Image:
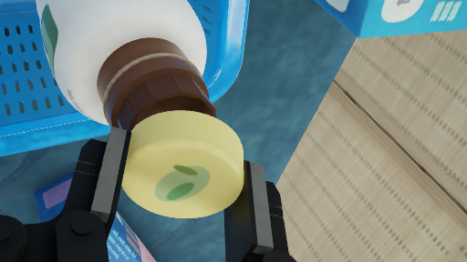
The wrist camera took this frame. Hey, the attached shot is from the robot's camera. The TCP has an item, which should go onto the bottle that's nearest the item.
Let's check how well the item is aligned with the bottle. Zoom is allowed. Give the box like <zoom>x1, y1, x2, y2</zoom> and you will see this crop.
<zoom>80, 50, 280, 250</zoom>
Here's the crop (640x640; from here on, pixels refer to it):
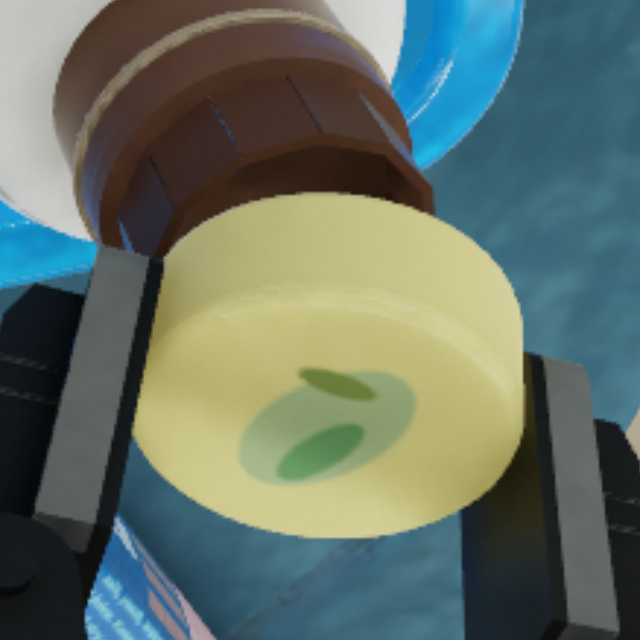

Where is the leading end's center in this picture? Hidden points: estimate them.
(335, 321)

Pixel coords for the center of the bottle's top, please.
(297, 260)

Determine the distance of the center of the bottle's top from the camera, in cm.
18.5 cm

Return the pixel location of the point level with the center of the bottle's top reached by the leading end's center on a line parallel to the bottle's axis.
(301, 259)

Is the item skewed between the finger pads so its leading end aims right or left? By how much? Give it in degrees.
0°

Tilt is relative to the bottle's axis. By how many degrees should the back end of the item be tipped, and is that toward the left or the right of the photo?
24°, toward the right.

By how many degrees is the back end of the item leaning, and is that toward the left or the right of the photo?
24°, toward the left.

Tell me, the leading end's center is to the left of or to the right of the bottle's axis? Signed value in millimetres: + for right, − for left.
0

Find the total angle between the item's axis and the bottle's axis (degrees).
25°
